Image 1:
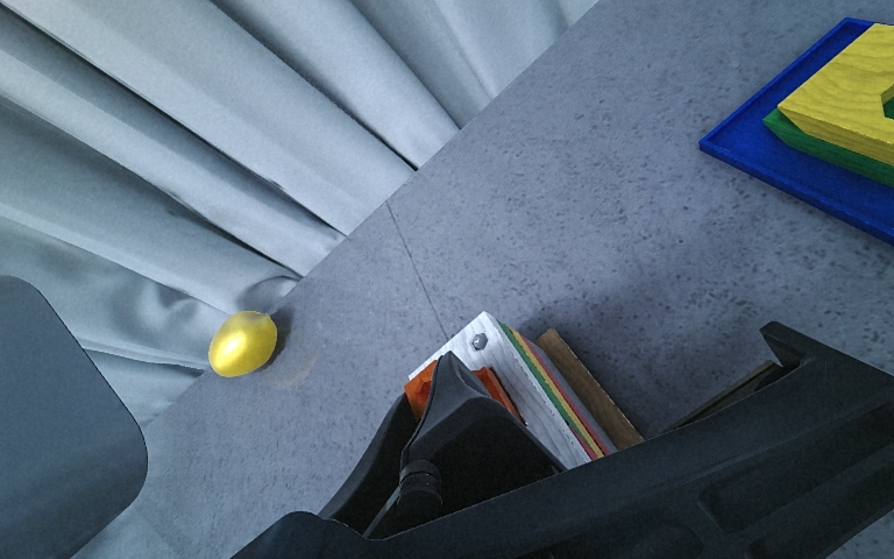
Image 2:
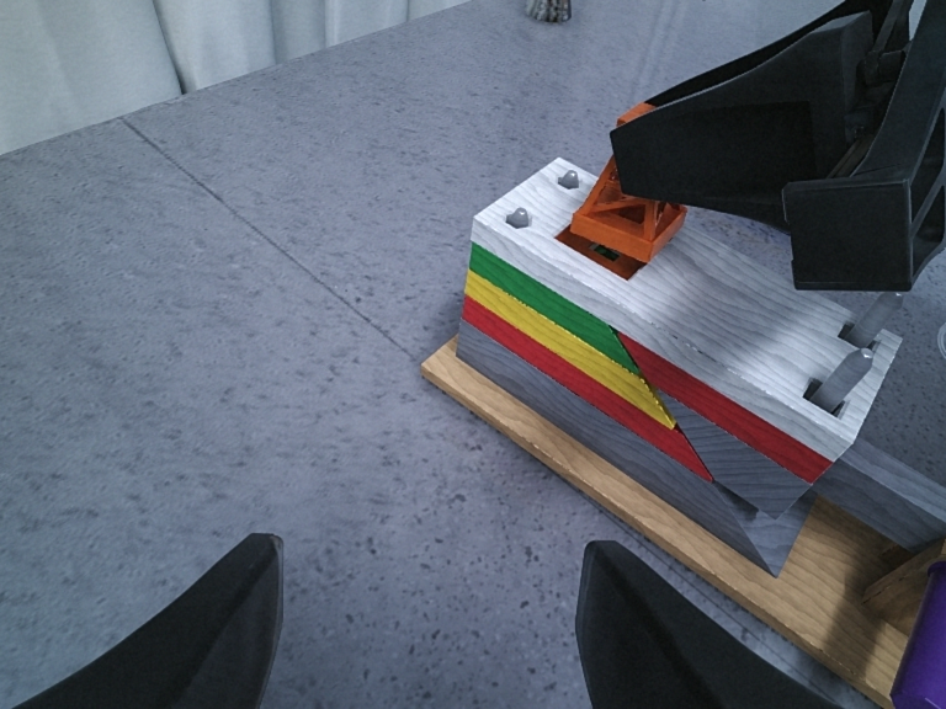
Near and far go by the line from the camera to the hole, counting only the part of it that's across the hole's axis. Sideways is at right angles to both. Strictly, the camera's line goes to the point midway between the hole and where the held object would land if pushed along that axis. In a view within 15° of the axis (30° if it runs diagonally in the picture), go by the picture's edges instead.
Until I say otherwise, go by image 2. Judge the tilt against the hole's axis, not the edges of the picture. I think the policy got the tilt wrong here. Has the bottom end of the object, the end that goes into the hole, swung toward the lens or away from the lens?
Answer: toward
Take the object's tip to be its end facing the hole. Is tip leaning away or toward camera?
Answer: toward
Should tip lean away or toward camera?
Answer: away
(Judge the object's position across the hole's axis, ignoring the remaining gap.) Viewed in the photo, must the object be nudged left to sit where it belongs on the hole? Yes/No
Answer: Yes
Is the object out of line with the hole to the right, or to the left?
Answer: right
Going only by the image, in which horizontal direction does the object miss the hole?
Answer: Rightward
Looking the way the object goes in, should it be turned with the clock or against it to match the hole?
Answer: With it
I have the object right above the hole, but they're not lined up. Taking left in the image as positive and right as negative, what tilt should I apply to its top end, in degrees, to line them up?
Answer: -5.6°
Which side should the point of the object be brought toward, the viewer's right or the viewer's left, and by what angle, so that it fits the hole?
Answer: The viewer's left, 5.6°
